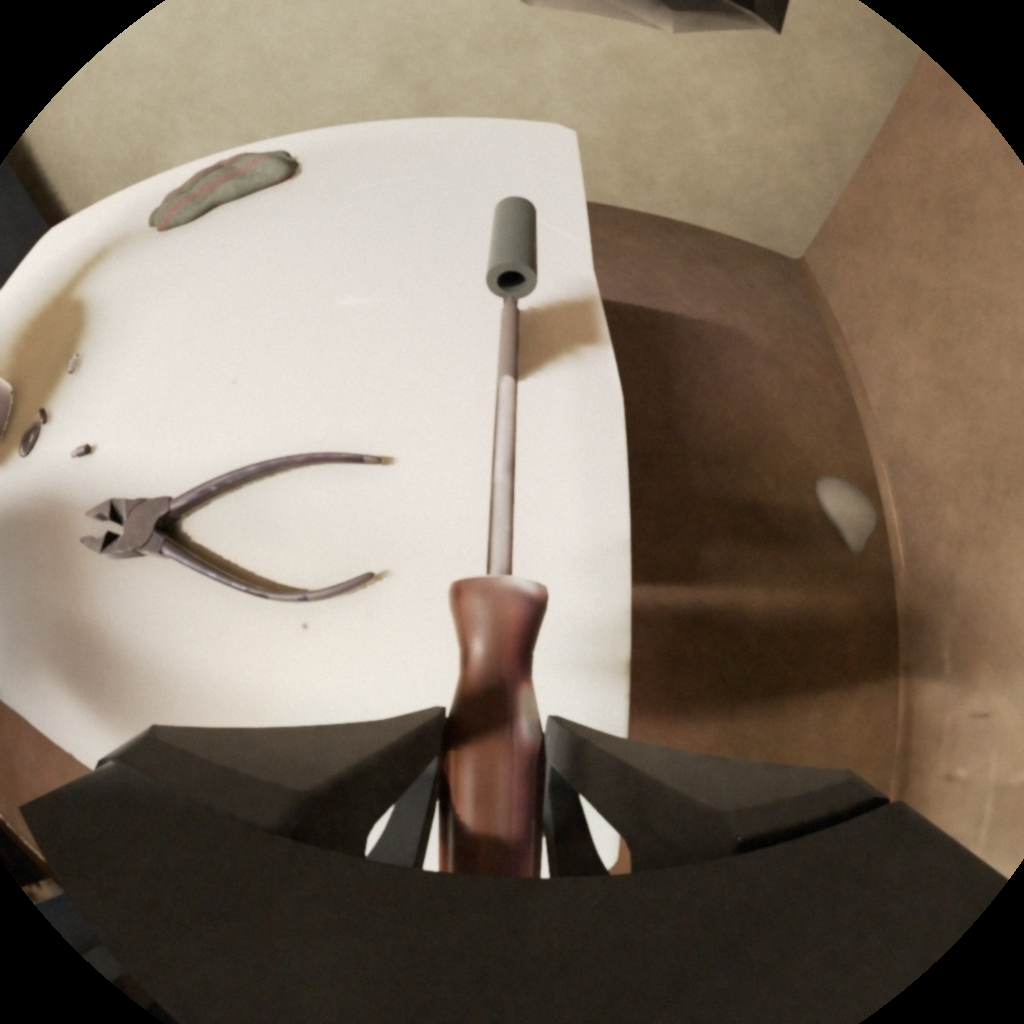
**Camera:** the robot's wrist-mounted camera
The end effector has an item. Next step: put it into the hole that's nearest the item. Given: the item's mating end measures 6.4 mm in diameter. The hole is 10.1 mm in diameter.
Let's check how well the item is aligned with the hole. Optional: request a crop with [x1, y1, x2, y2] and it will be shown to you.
[470, 240, 590, 360]
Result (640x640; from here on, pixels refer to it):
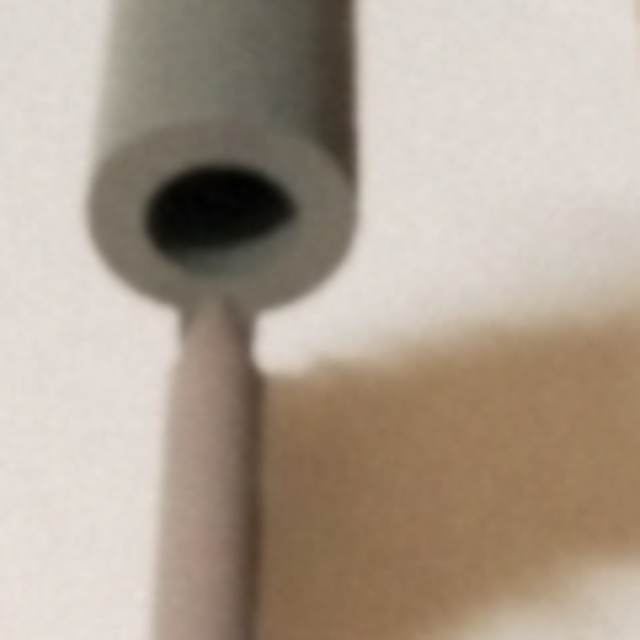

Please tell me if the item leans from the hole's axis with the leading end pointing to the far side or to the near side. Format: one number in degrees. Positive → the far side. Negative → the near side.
2

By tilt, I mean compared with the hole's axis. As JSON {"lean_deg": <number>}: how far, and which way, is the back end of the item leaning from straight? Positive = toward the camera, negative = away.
{"lean_deg": 2}

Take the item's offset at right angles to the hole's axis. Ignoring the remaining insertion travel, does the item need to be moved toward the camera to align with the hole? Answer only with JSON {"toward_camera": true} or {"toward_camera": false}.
{"toward_camera": true}

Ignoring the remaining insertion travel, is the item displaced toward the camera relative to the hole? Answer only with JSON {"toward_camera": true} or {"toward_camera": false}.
{"toward_camera": false}
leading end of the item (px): [219, 303]
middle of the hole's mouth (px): [221, 222]
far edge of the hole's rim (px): [218, 279]
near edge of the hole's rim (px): [224, 163]
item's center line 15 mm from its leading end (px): [211, 456]
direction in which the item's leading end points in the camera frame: [0.03, -0.93, 0.36]
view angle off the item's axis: 40°
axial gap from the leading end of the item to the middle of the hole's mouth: 4.1 mm
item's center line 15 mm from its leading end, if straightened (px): [211, 461]
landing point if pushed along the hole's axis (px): [221, 264]
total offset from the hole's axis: 3.7 mm
